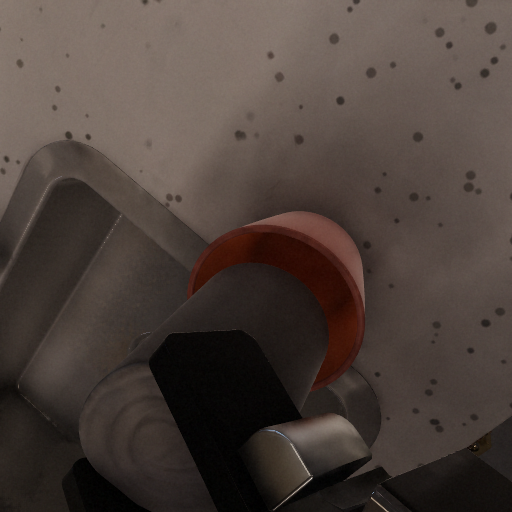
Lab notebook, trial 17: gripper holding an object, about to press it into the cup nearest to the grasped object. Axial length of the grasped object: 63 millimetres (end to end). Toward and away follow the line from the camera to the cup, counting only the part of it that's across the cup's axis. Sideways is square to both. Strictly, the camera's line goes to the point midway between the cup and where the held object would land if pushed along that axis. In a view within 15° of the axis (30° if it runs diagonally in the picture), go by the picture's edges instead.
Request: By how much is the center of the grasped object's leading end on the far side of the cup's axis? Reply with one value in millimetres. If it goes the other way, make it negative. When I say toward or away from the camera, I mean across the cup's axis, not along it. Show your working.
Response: Leading end at [261, 326], cup at [271, 314]
Gap along the axis ≈ 3.9 mm
Pushed straight in, it lands at [265, 321]
Its miss has a component of 8.5 px farther from the camera
Scale that way ≈ 2.69 px/mm
Offset = 8.5 / 2.69 = 3.2 mm
Final answer: +3.2
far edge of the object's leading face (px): [229, 371]
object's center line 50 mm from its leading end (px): [190, 425]
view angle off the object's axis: 34 deg
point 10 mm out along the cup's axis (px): [260, 329]
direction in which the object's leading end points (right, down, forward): [0.33, -0.34, 0.88]
